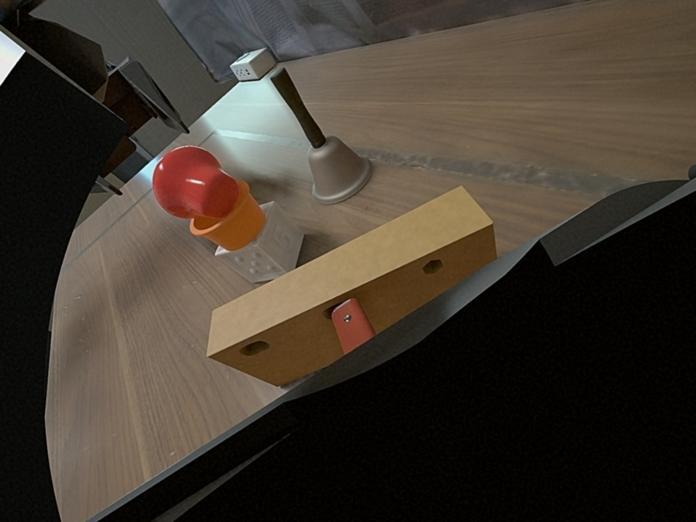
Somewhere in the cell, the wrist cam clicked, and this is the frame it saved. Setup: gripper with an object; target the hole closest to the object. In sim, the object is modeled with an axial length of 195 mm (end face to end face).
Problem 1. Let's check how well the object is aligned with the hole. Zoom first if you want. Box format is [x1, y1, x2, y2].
[300, 250, 410, 360]
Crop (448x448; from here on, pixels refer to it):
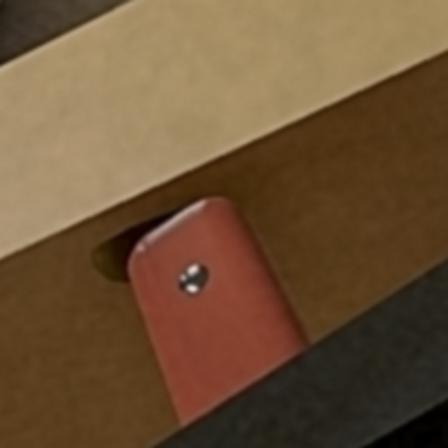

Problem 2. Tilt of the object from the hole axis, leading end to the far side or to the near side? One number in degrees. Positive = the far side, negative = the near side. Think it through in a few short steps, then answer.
If it were straight, the object would be seen about 56° from end-on
It's seen about 43° from end-on
Its tail end leans 56 - 43 = 13° to the near side, so its leading end points to the far side
=> 13

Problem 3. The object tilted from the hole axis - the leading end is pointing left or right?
Left

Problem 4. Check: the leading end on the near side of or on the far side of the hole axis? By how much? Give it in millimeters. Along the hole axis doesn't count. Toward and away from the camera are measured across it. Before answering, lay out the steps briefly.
Leading end at (184, 232), hole at (154, 245)
Gap along the axis ≈ 3.7 mm
Pushed straight in, it lands at (179, 209)
Its miss has a component of 29.6 px to the near side
Scale that way ≈ 4.25 px/mm
Offset = 29.6 / 4.25 = 7.0 mm
=> 7.0 mm to the near side

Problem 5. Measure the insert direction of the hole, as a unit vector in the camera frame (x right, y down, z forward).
[-0.20, -0.71, 0.68]

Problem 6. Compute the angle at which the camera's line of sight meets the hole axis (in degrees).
56

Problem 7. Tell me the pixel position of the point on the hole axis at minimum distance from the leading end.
(159, 268)

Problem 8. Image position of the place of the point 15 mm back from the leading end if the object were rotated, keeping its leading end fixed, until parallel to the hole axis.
(208, 332)

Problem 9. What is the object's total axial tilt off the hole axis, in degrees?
15
